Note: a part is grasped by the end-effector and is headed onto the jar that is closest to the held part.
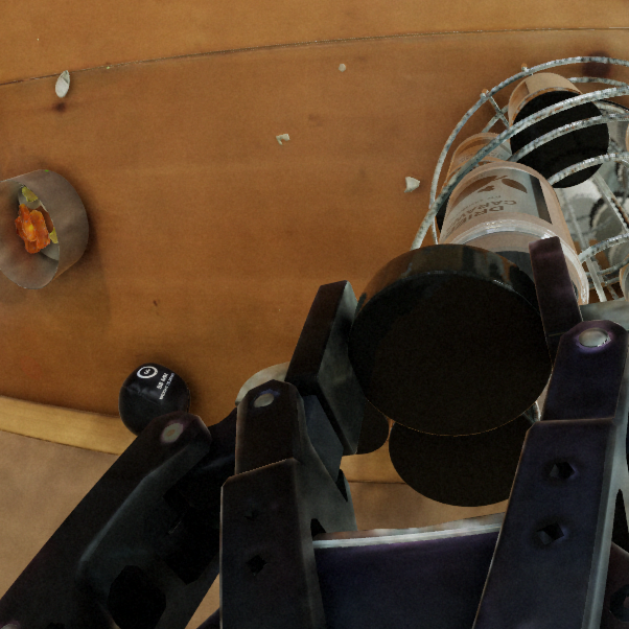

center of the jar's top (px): [509, 321]
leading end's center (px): [451, 329]
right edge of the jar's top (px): [589, 324]
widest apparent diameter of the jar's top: 161 px
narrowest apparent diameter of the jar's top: 141 px
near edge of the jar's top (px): [514, 246]
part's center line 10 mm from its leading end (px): [450, 355]
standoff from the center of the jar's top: 13 mm
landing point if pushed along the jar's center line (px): [455, 305]
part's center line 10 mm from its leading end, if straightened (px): [448, 352]

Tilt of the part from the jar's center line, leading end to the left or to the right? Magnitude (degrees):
3 deg left

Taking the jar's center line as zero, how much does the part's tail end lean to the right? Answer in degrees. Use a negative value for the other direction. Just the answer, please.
+3

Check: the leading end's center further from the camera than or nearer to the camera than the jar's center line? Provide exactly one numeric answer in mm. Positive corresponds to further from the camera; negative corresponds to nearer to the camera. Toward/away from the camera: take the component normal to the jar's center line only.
-4

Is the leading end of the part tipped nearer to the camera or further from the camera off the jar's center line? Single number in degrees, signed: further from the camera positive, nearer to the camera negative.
-5

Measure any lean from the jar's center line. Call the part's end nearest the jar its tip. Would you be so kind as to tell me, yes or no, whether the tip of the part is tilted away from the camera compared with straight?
No
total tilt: 6 deg
